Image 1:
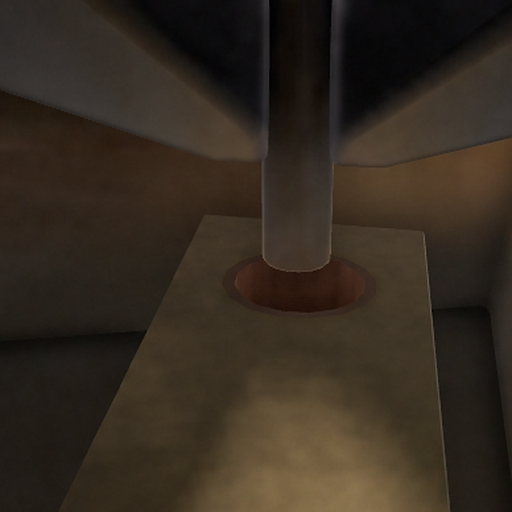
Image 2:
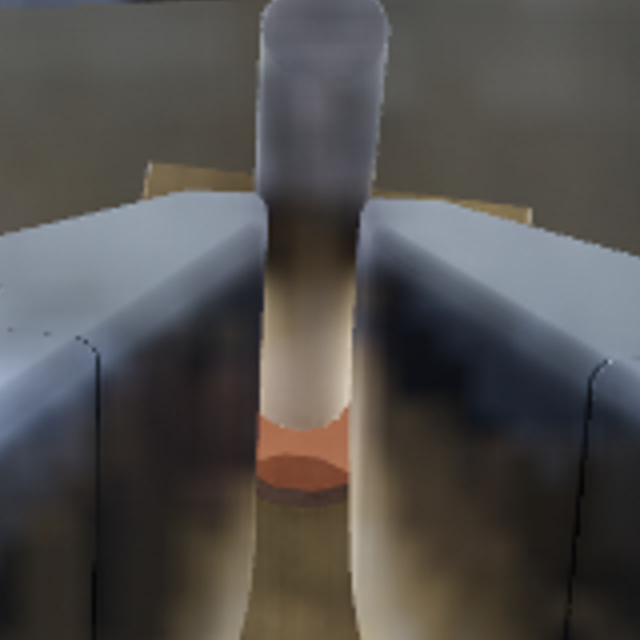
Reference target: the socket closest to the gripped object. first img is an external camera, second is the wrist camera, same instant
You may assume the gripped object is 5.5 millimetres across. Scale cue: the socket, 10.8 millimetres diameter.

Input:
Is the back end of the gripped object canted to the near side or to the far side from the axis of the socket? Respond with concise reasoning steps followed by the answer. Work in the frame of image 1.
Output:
If it were straight, the gripped object would be seen about 65° from end-on
It's seen about 69° from end-on
Its back end leans 69 - 65 = 4° to the far side, so its leading end points to the near side
=> far side
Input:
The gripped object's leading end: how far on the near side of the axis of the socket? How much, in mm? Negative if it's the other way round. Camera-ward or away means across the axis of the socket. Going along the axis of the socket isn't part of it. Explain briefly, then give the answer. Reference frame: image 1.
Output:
Image 1: leading end at [296, 262], socket at [301, 282]
Image 2: leading end at [299, 389], socket at [306, 397]
Let g be the gap along the axis, d the offset away from image 1's camera, and s the offset to the right in image 1
s ≈ -0.4 mm
In image 1 it looks 1.7 mm out along the axis: 0.9 g + 0.44 d = 1.7
In image 2 it looks 0.4 mm out along the axis: 0.43 g + 0.9 d + 0.04 s = 0.4
Solving: g = 2.2 mm, d = -0.6 mm
=> 0.6
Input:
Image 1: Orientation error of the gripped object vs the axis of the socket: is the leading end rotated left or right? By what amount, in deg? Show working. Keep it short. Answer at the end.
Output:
Leading end at [296, 262]
20 mm back along its center line: [300, 10]
If it were straight, that would be at [303, 13]
The difference has a component of 2.8 px left
At about 13.95 px/mm, that's 2.8 / 13.95 = 0.2 mm
Its back end leans asin(0.2 / 20) = 1° that way, so its leading end points right
=> 1 degree right
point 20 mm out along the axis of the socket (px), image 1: [307, 42]
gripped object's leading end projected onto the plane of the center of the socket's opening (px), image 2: [298, 406]
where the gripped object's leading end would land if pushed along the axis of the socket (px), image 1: [296, 285]
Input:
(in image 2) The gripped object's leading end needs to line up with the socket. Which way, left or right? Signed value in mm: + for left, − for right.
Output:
-0.4
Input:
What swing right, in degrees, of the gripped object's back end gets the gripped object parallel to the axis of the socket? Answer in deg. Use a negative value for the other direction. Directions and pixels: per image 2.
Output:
1
